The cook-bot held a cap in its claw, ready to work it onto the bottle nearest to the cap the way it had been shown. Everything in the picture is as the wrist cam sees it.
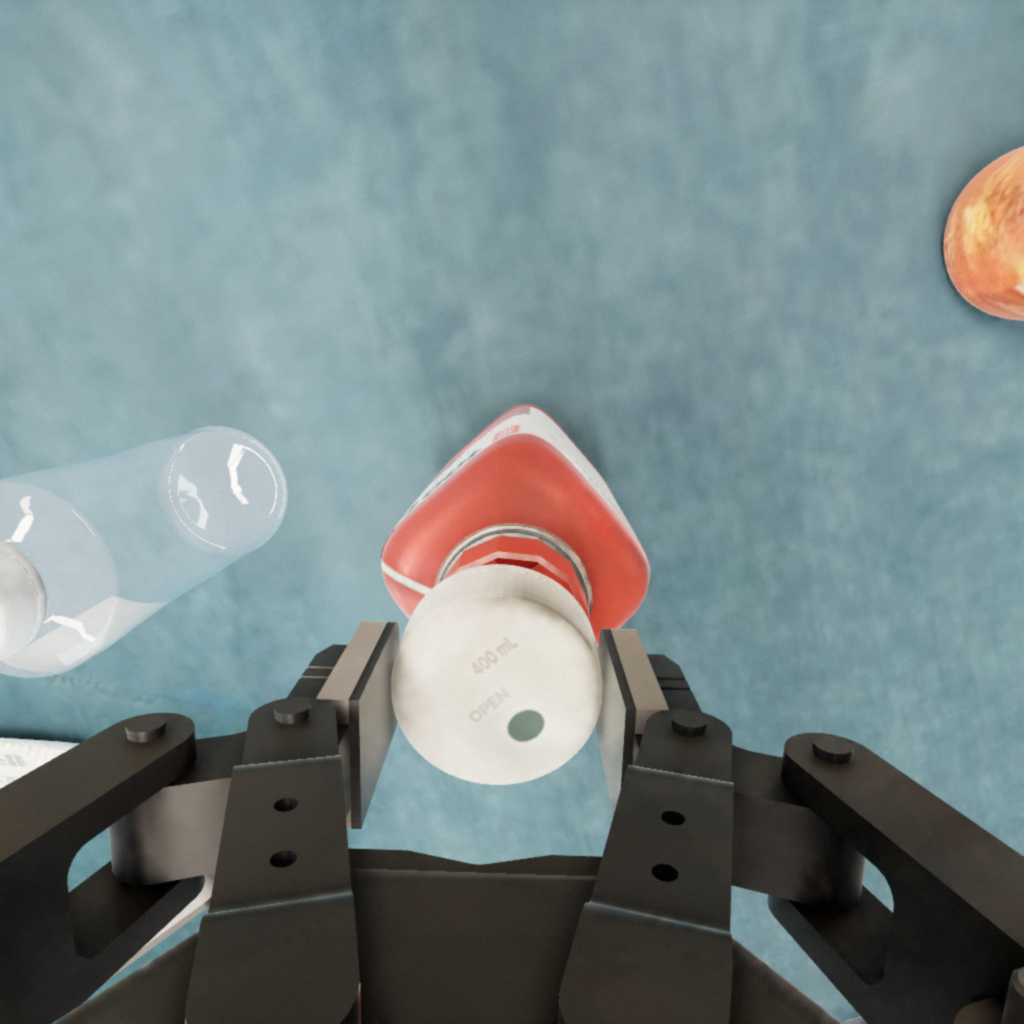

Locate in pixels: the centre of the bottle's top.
[509, 628]

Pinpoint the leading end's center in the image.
[499, 654]

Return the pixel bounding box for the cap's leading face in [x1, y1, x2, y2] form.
[403, 563, 595, 739]

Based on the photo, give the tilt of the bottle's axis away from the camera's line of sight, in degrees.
20.5

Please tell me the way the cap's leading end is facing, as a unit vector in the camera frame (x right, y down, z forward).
[0.02, -0.27, 0.96]

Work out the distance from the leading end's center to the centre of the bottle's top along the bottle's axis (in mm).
7

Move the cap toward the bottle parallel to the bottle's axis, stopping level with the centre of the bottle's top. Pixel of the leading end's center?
[500, 641]

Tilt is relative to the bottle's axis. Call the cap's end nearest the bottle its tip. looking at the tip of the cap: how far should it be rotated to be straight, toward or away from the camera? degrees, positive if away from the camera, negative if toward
+3.5°

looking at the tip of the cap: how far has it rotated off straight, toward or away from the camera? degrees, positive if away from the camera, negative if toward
-3.5°

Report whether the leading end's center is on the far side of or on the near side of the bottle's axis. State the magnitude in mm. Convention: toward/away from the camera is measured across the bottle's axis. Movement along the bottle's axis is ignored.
3 mm to the far side

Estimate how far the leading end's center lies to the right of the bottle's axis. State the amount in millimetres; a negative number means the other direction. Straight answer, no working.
-2

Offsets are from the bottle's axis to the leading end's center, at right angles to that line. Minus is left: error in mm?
-2 mm
